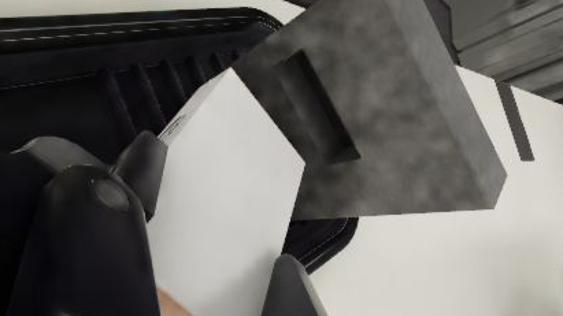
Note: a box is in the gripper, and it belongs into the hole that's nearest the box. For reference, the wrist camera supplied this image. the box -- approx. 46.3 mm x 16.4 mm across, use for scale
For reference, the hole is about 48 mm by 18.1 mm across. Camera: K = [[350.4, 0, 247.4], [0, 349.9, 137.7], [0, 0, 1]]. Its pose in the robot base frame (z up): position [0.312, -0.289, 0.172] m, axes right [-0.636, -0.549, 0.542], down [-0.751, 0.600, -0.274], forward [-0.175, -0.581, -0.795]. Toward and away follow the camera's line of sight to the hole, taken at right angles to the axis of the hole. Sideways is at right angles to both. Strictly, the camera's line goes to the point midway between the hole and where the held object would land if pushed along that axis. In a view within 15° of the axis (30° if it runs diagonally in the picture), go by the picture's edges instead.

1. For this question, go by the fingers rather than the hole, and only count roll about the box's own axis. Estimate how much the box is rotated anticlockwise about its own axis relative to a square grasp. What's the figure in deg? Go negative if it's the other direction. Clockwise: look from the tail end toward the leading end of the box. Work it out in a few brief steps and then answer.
Across its leading end, its midline runs from x=214, y=77 to x=288, y=169
Square in the fingers, that would run from x=209, y=80 to x=293, y=167
So it's rolled about 6° clockwise
=> -6
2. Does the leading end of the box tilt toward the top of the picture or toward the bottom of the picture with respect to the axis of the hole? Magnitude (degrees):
Up, 18°
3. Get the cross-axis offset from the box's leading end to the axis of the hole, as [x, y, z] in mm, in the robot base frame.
[-8.3, 1.5, 7.8]
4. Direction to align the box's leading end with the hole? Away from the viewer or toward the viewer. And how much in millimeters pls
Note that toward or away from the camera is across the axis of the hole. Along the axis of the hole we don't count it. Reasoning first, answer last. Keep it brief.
Leading end at x=253, y=126, hole at x=315, y=111
Gap along the axis ≈ 24.7 mm
Pushed straight in, it lands at x=291, y=100
Its miss has a component of 12.6 px away from the viewer
Scale that way ≈ 1.84 px/mm
Offset = 12.6 / 1.84 = 6.8 mm
=> Toward, 6.8 mm
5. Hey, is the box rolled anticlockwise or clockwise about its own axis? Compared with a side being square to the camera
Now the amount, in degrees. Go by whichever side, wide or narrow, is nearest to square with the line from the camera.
Clockwise, 30°
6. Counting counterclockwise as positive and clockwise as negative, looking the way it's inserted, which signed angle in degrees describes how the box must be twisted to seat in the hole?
2°
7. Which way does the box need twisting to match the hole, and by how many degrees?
Counterclockwise, 2°
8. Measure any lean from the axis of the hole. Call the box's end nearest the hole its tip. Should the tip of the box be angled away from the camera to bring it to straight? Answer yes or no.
no
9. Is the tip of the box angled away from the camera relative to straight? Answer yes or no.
yes
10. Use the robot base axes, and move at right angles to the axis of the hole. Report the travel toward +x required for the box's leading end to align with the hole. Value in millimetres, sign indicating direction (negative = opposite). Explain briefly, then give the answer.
Move toward the bottom of the picture ≈ 9.2 mm, along [-0.98, 0.18, 0.11]
Move away from the viewer ≈ -6.8 mm, along [-0.11, 0.02, -0.99]
x: 9.2 × -0.98 + -6.8 × -0.11 = -8.3 mm
=> -8.3
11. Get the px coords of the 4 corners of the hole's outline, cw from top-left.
x=271, y=66, x=302, y=47, x=361, y=158, x=326, y=165
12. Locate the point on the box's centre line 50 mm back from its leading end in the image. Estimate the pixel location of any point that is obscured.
x=200, y=230
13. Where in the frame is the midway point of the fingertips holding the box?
x=204, y=222
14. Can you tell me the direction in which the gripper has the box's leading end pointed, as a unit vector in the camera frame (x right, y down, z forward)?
[0.30, -0.58, 0.76]
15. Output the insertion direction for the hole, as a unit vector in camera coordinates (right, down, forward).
[0.65, -0.46, 0.60]
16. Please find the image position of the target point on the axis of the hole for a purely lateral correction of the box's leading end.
x=278, y=139
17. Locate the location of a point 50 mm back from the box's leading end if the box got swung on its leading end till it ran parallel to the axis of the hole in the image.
x=141, y=202
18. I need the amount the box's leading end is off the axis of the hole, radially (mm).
11.5 mm
